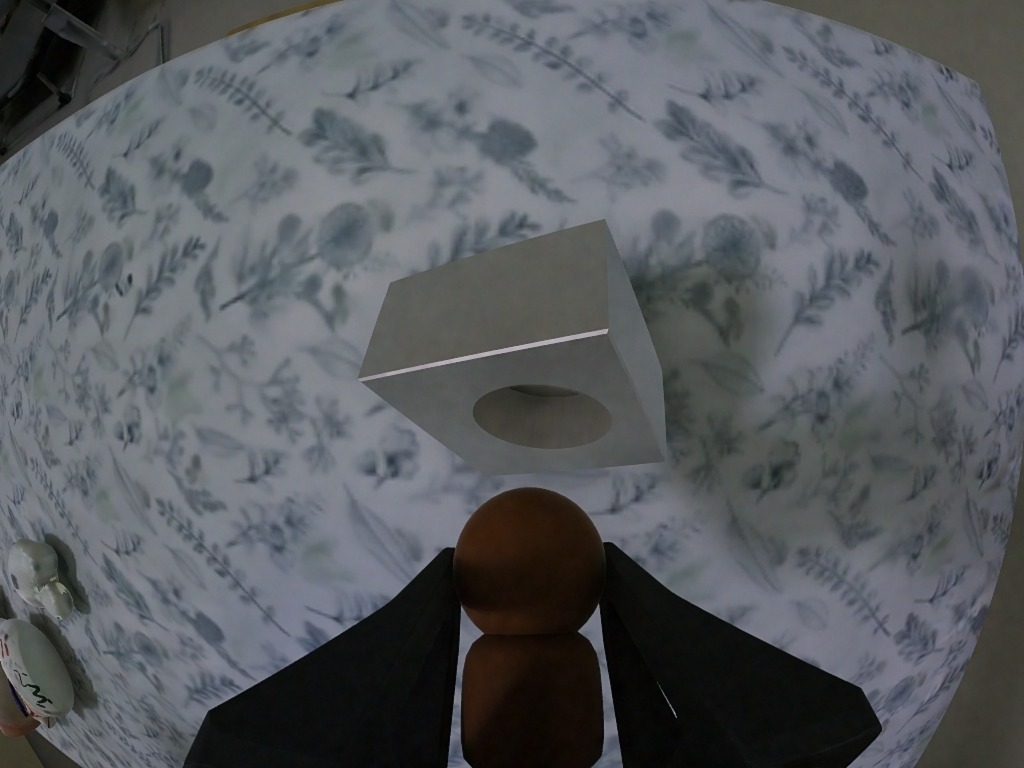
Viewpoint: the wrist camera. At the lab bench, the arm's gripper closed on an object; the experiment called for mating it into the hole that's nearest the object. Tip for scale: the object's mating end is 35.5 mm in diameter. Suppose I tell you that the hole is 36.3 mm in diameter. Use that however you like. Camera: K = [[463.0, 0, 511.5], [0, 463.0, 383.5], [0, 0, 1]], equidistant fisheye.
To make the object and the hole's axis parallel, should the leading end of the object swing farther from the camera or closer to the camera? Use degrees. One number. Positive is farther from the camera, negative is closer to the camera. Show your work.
Leading end at (527, 489)
50 mm back along its center line: (532, 695)
If it were straight, that would be at (505, 695)
The difference has a component of 0.9 px farther from the camera
At about 0.55 px/mm, that's 0.9 / 0.55 = 1.6 mm
Its back end leans asin(1.6 / 50) = 2° that way, so its leading end points closer to the camera
So: 2
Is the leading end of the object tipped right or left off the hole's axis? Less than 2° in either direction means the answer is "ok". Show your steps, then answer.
Leading end at (527, 489)
50 mm back along its center line: (532, 695)
If it were straight, that would be at (505, 695)
The difference has a component of 27.3 px right
At about 4.49 px/mm, that's 27.3 / 4.49 = 6.1 mm
Its back end leans asin(6.1 / 50) = 7° that way, so its leading end points left
So: Left
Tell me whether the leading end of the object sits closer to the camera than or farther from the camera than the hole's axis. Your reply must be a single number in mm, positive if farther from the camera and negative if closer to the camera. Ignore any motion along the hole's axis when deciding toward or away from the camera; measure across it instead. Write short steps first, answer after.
Leading end at (527, 489), hole at (542, 420)
Gap along the axis ≈ 18.5 mm
Pushed straight in, it lands at (534, 423)
Its miss has a component of 2.7 px farther from the camera
Scale that way ≈ 1.7 px/mm
Offset = 2.7 / 1.7 = 1.6 mm
So: 1.6
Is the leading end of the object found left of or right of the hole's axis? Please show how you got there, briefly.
Leading end at (527, 489), hole at (542, 420)
Gap along the axis ≈ 18.5 mm
Pushed straight in, it lands at (534, 423)
Its miss has a component of 7.6 px left
Scale that way ≈ 3.83 px/mm
Offset = 7.6 / 3.83 = 2.0 mm
So: Left
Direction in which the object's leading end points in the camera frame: [-0.01, -0.87, 0.49]
